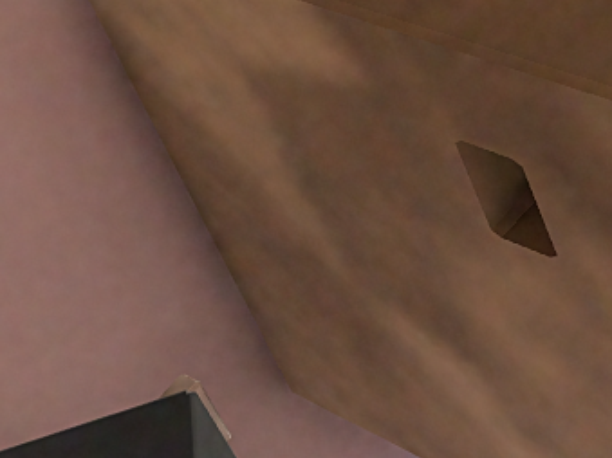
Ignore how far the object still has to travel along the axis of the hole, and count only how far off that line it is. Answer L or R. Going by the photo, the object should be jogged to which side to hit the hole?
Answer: R
